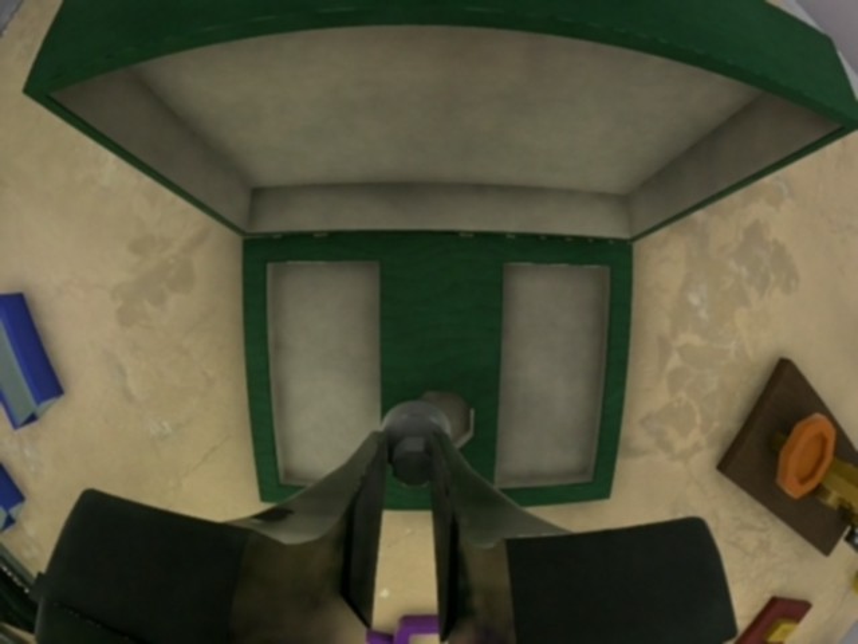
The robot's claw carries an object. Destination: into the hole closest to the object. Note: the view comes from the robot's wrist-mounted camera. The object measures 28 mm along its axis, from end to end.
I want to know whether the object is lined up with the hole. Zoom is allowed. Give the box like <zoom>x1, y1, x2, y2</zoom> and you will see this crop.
<zoom>300, 350, 490, 540</zoom>
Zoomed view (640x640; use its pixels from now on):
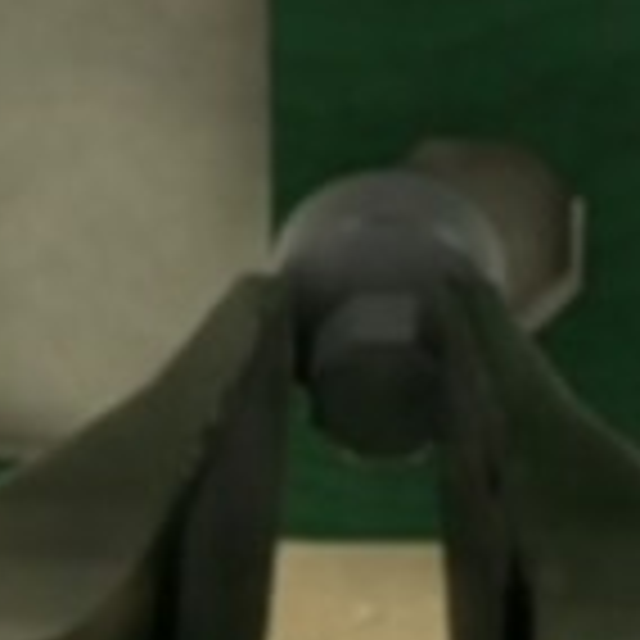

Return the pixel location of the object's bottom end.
(388, 272)

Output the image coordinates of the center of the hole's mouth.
(469, 250)

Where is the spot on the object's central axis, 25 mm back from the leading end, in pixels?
(384, 392)

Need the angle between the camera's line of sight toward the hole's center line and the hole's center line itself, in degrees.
20.1°

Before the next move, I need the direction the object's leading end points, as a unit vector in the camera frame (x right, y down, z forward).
[-0.01, -0.23, 0.97]

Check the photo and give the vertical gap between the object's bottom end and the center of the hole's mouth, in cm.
2.12 cm

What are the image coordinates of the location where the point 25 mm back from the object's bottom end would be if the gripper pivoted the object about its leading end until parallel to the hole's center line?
(387, 363)

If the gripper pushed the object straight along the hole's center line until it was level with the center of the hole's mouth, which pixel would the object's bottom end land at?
(389, 213)

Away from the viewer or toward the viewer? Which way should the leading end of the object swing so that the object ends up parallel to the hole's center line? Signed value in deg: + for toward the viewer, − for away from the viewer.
-7.2

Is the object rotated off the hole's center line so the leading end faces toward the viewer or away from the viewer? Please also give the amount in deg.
Toward, 7.2°

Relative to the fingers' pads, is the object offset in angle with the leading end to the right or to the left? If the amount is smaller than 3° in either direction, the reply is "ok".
ok

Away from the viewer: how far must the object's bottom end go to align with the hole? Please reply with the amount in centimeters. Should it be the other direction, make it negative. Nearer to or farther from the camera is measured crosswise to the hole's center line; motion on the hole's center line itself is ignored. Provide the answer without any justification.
0.58

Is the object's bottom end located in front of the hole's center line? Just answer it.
Yes

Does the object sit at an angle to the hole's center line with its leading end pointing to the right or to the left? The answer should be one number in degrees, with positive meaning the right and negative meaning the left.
1.2
